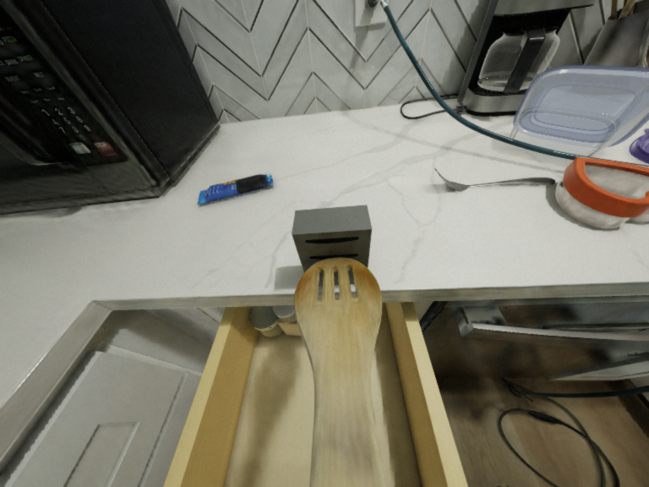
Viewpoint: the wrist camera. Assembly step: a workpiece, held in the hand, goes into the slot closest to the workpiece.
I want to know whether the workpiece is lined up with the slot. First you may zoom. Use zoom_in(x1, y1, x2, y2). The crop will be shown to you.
zoom_in(210, 207, 490, 487)
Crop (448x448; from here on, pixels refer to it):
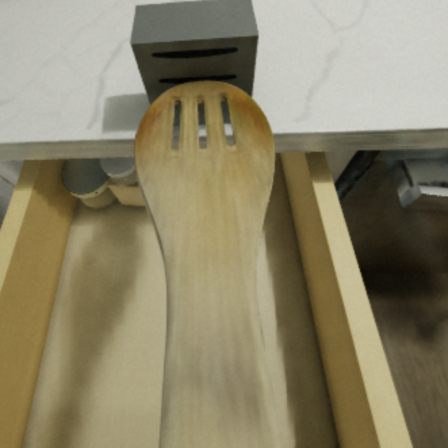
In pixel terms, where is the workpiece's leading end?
(200, 82)
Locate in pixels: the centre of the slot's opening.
(197, 80)
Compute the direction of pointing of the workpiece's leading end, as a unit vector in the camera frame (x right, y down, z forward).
[0.02, -0.42, 0.91]
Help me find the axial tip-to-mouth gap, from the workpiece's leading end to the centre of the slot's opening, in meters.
0.0015
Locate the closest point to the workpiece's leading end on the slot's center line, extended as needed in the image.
(197, 82)
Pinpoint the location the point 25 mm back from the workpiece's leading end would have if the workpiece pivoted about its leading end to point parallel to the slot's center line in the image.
(201, 119)
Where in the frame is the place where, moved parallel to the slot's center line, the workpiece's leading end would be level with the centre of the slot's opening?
(199, 79)
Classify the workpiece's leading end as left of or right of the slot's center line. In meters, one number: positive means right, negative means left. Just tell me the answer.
0.0015
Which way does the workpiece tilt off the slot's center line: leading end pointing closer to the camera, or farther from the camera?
farther
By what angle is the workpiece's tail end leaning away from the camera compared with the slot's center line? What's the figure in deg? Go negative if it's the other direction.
-24
